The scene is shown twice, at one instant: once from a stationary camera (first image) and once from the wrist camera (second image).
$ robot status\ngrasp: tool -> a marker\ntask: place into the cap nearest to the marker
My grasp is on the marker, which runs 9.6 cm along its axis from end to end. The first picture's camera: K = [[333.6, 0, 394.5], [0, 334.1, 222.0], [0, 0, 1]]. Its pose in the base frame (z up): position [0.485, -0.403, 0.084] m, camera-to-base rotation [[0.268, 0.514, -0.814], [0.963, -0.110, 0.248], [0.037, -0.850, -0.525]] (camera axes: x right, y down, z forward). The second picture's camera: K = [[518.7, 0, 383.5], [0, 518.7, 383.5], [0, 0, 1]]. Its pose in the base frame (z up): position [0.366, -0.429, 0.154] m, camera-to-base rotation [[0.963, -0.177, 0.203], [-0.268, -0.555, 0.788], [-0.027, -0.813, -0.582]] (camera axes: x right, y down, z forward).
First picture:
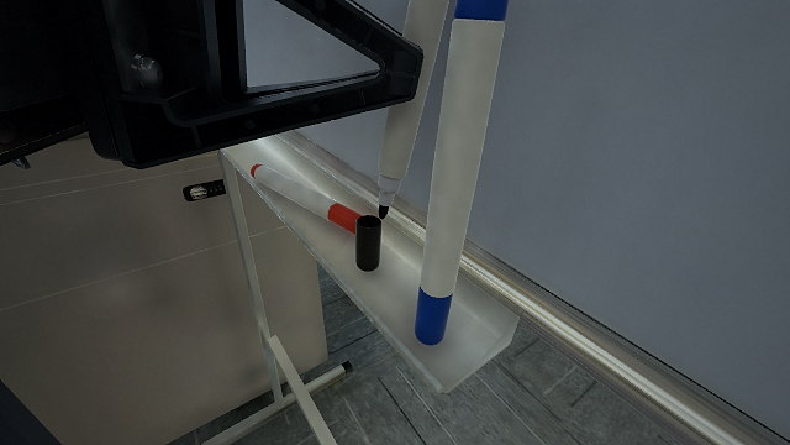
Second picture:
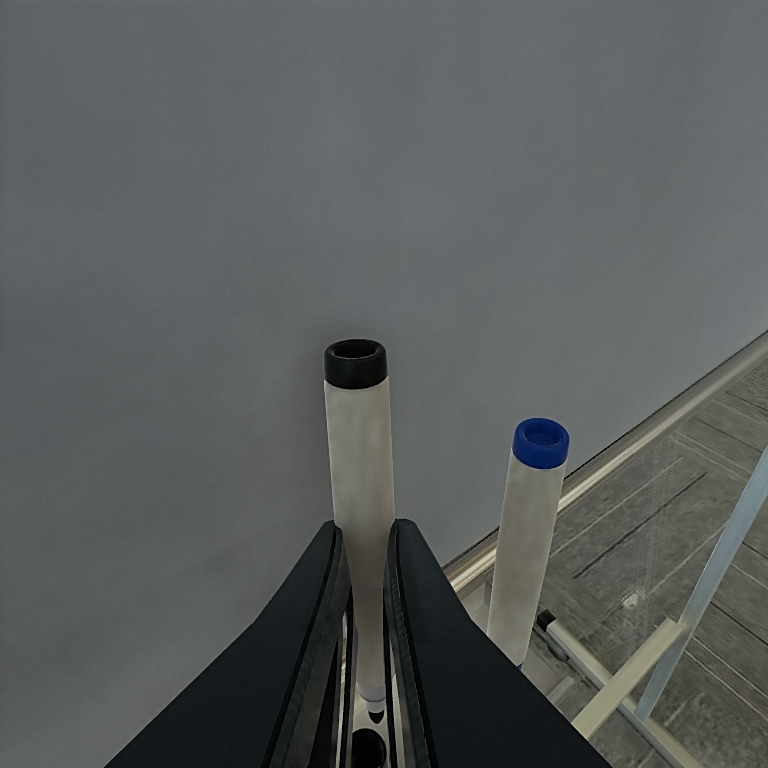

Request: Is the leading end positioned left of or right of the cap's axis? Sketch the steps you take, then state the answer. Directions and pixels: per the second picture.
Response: Leading end at (376, 721), cap at (364, 752)
Gap along the axis ≈ 3.3 mm
Pushed straight in, it lands at (377, 727)
Its miss has a component of 15.8 px right
Scale that way ≈ 4.21 px/mm
Offset = 15.8 / 4.21 = 3.8 mm
Final answer: Right
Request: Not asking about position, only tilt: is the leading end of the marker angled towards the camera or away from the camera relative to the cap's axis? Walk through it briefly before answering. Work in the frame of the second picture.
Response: If it were straight, the marker would be seen about 21° from end-on
It's seen about 31° from end-on
Its upper end leans 31 - 21 = 10° away from the camera, so its leading end points towards the camera
Final answer: Towards
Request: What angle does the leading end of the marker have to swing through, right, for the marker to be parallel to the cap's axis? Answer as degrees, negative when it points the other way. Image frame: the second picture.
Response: 1
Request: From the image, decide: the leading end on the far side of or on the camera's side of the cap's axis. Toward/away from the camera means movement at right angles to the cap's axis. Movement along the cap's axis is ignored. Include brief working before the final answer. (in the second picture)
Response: The second picture: leading end at (376, 721), cap at (364, 752)
The first picture: leading end at (381, 218), cap at (368, 221)
Let g be the gap along the axis, d the offset away from the second picture's camera, and s the offset to the right in the second picture
s ≈ 3.8 mm
In the second picture it looks 5.5 mm out along the axis: 0.33 g + 0.94 d - 0.04 s = 5.5
In the first picture it looks 1.0 mm out along the axis: 0.85 g + 0.03 d - 0.52 s = 1.0
Solving: g = 3.3 mm, d = 4.8 mm
Final answer: Far side
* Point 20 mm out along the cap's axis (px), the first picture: (368, 176)
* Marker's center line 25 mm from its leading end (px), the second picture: (372, 650)
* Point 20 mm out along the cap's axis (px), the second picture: (359, 714)
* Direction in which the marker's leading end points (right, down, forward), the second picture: [0.03, 0.90, 0.44]
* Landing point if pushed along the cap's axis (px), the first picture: (381, 225)
